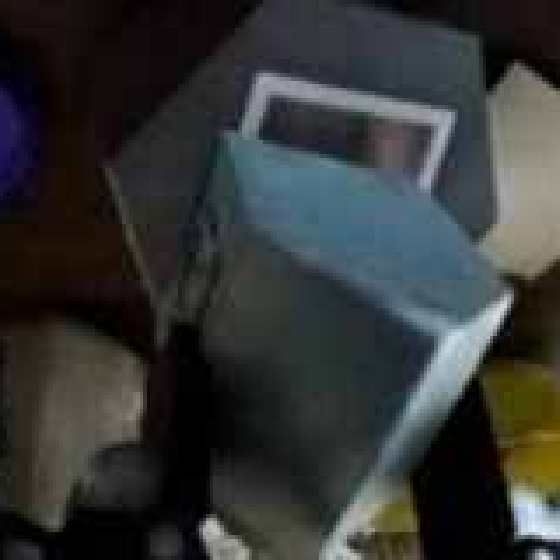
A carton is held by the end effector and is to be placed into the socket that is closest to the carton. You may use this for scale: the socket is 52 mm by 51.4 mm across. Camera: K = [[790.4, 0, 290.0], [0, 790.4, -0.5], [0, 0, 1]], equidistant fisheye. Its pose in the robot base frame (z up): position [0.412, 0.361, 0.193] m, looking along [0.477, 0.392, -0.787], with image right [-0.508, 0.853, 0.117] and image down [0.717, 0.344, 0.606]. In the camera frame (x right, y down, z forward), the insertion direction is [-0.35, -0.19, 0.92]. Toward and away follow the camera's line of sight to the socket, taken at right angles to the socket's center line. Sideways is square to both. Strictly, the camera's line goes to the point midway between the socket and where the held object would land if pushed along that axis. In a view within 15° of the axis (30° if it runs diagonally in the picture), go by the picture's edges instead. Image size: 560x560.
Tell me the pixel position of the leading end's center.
(287, 251)
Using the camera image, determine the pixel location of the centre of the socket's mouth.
(328, 201)
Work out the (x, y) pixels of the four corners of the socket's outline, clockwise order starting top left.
(268, 92), (437, 125), (379, 290), (213, 276)
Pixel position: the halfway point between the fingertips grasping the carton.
(314, 364)
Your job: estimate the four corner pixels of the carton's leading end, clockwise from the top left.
(220, 125), (421, 181), (345, 356), (154, 315)
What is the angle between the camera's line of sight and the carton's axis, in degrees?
29.1 deg
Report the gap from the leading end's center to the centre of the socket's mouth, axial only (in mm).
21 mm
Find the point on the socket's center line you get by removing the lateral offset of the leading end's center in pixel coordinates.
(362, 236)
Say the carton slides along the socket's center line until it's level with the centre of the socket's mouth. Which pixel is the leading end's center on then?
(259, 213)
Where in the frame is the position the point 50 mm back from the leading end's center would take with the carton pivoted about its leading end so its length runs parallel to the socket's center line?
(381, 373)
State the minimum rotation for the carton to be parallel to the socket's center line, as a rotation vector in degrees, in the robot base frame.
[-9, -3, -5]
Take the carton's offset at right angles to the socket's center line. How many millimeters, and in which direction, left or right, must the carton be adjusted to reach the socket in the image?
16 mm, right
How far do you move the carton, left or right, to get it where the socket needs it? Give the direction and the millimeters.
16 mm right
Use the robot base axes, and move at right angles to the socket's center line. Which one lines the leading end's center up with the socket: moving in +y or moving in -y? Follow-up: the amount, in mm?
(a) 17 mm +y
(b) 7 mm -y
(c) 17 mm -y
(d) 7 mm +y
a
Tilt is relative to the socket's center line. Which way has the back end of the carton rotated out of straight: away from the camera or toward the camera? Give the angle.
Toward the camera, 7.8°
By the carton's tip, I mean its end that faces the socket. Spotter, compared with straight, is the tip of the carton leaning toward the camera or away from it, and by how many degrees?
Away from the camera, 7.8°
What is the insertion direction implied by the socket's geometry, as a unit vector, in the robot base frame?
[0.48, 0.00, -0.88]
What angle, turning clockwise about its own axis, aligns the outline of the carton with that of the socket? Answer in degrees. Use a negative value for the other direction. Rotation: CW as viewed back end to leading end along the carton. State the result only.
-2.9
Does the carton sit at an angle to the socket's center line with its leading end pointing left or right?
right
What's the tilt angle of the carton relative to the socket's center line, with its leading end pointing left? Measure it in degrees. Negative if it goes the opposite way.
-7.5
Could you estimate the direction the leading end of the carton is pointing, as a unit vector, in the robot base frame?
[0.43, 0.18, -0.88]
